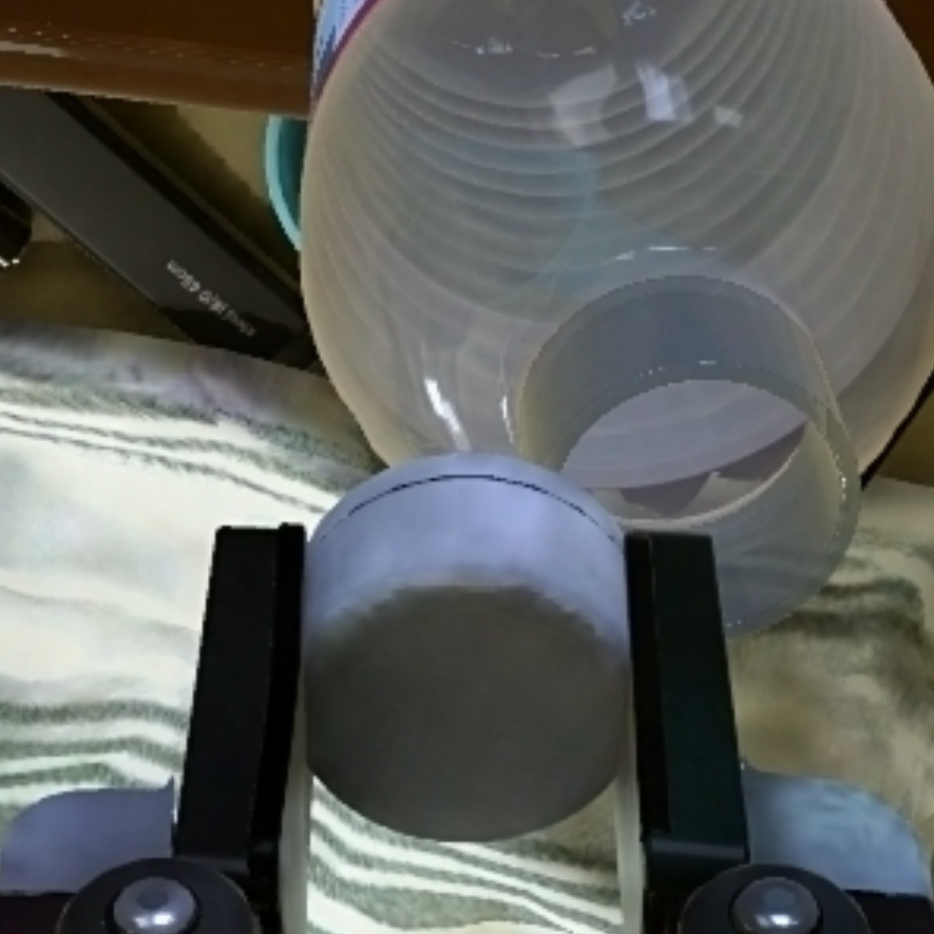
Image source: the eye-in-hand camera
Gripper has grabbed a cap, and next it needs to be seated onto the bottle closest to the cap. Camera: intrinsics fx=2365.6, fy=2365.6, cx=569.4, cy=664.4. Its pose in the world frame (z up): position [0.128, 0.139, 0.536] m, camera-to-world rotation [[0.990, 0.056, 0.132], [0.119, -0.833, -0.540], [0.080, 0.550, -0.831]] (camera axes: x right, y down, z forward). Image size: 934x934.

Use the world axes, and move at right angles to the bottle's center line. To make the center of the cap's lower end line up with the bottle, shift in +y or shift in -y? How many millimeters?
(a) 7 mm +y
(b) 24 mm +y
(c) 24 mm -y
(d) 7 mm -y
a
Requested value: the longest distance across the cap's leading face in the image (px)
343 px
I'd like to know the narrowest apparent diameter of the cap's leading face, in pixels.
278 px
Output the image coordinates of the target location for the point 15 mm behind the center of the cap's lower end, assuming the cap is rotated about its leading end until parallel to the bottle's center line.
[477, 705]
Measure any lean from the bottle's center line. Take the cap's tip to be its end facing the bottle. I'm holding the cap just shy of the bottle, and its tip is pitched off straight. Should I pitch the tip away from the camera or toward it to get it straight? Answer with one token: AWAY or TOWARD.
AWAY
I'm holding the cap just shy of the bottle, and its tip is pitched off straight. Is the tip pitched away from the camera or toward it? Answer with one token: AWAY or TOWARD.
TOWARD
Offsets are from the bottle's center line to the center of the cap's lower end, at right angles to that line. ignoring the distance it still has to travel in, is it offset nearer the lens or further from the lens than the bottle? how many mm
further from the lens, 2 mm
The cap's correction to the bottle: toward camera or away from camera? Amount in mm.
Toward camera, 2 mm.
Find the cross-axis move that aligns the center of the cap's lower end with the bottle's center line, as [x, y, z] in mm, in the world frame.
[17.5, 6.9, 0.0]
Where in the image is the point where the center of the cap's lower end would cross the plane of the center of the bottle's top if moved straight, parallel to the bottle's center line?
[466, 574]
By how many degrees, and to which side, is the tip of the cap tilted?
4° to the right
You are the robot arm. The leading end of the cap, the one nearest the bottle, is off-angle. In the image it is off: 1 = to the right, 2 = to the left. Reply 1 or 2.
1
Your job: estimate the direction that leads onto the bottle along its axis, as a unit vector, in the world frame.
[0.00, 0.00, -1.00]
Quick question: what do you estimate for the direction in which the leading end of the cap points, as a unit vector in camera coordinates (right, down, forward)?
[-0.02, -0.58, 0.81]
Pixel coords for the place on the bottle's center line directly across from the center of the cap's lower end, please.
[702, 533]
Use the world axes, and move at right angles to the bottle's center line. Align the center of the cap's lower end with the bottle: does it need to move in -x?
no
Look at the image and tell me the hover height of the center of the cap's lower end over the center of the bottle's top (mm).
3 mm
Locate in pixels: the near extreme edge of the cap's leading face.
[438, 449]
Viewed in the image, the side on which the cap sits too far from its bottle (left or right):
Left
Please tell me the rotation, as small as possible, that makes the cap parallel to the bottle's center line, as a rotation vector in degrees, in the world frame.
[-3, 3, 0]
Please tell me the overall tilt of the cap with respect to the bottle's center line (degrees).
4 degrees
